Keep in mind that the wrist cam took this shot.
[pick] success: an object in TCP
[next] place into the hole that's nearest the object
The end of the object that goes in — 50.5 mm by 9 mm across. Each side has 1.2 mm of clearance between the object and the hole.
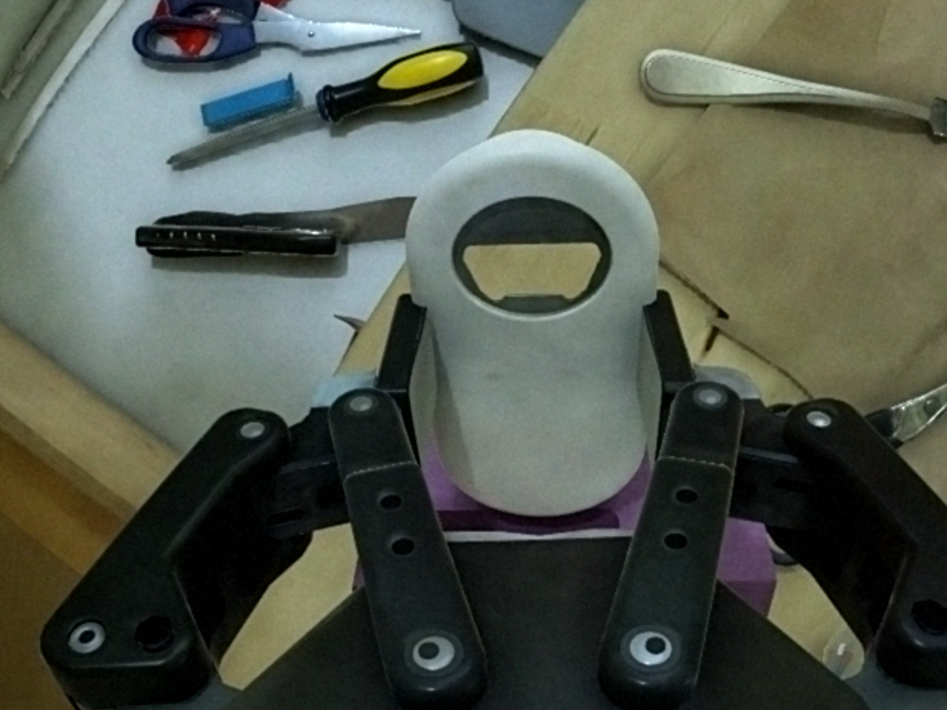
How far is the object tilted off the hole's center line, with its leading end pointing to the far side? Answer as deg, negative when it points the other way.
3
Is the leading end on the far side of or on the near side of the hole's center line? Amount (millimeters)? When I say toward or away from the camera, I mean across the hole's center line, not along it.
5 mm to the far side
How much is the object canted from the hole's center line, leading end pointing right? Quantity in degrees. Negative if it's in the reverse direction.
0
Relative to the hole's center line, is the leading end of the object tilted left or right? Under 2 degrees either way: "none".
none
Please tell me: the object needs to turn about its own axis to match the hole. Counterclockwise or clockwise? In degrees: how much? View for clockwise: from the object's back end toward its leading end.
0 degrees
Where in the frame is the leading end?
(543, 509)
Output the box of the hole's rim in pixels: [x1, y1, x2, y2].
[414, 508, 619, 543]
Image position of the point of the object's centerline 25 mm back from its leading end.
(540, 443)
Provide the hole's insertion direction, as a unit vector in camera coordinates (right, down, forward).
[0.02, 0.78, 0.62]
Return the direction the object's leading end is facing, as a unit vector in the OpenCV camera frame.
[0.02, 0.74, 0.67]
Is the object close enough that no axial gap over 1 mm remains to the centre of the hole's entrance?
yes
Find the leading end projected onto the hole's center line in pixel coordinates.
(516, 525)
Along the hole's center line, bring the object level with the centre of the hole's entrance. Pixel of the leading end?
(543, 510)
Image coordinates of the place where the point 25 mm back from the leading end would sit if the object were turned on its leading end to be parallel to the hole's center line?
(539, 439)
